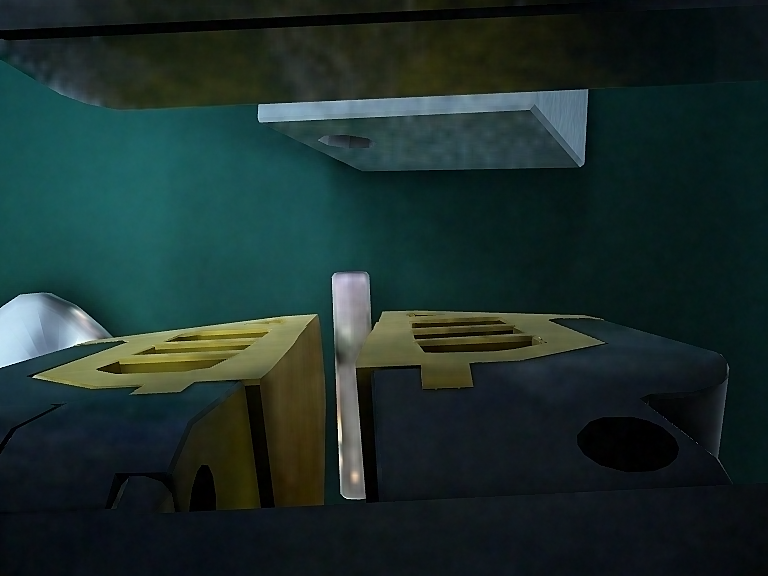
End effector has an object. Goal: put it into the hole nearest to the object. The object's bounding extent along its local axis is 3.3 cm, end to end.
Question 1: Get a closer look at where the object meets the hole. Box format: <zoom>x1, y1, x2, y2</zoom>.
<zoom>110, 100, 570, 560</zoom>
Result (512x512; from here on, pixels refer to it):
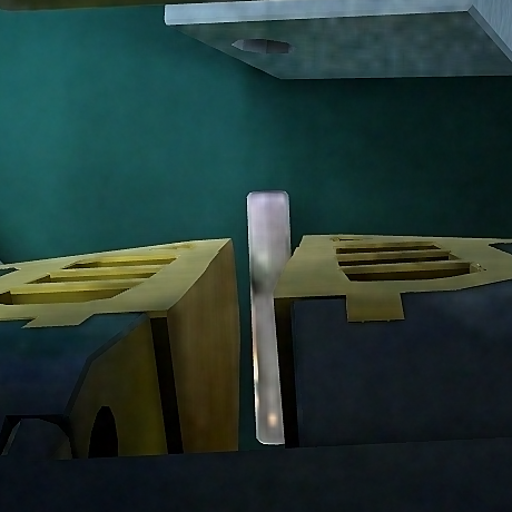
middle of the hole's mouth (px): (264, 46)
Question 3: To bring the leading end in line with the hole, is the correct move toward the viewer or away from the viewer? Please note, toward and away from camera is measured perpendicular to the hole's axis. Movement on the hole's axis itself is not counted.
toward
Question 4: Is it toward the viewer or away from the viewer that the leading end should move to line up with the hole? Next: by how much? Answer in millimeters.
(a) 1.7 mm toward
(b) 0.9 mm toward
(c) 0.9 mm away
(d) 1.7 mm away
a
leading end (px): (267, 192)
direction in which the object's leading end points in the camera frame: [-0.04, -1.00, 0.06]
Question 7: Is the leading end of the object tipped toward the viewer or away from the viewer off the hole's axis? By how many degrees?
away, 1°
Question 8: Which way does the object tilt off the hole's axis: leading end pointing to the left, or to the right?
left
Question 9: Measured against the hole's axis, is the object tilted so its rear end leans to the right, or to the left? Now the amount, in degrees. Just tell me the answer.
right, 6°
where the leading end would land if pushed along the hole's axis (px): (276, 50)
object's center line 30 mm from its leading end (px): (276, 418)
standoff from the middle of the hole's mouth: 19.2 mm
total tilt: 6°
